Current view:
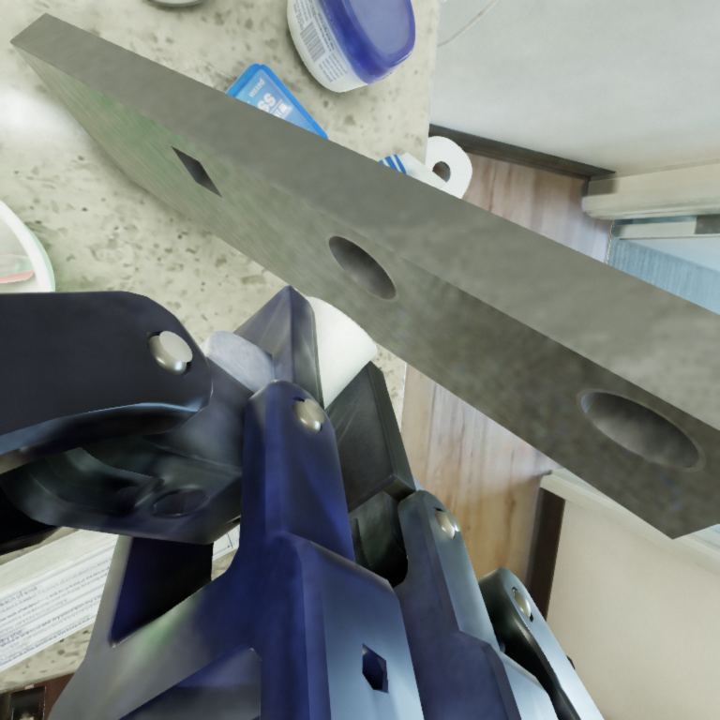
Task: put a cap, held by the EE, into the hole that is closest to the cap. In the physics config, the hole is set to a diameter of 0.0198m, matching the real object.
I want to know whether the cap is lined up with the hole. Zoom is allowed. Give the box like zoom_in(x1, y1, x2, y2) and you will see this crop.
zoom_in(280, 160, 520, 400)
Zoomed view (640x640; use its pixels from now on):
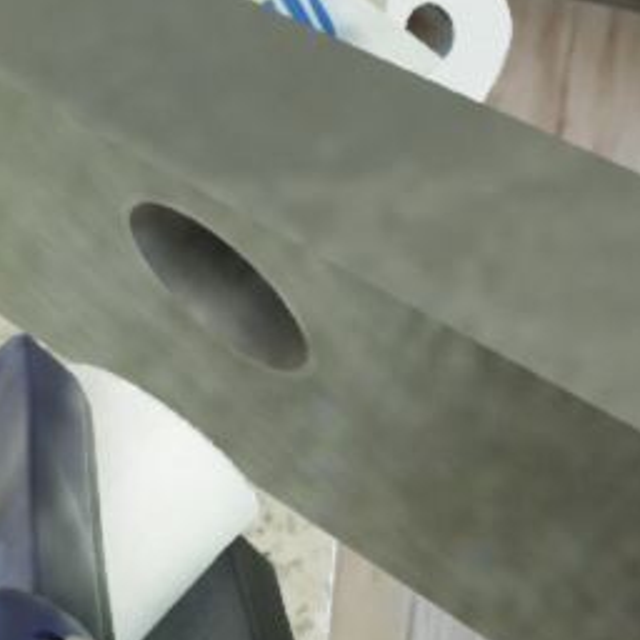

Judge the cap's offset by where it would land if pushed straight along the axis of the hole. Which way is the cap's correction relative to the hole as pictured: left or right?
Left

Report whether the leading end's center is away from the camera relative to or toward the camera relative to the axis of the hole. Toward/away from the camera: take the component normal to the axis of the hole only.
Toward

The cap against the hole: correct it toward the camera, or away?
away

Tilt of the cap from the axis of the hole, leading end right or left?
Left

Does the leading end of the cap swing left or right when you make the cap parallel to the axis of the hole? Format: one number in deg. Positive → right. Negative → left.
+4.3

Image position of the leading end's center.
(164,437)

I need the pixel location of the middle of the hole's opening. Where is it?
(217,290)

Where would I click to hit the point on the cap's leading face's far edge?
(146,453)

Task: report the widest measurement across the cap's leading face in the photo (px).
241

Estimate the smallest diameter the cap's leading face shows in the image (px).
51

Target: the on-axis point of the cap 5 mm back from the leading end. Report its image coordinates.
(127,486)

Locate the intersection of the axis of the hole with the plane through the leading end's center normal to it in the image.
(109,409)

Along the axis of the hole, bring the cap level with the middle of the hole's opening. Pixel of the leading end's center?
(276,311)
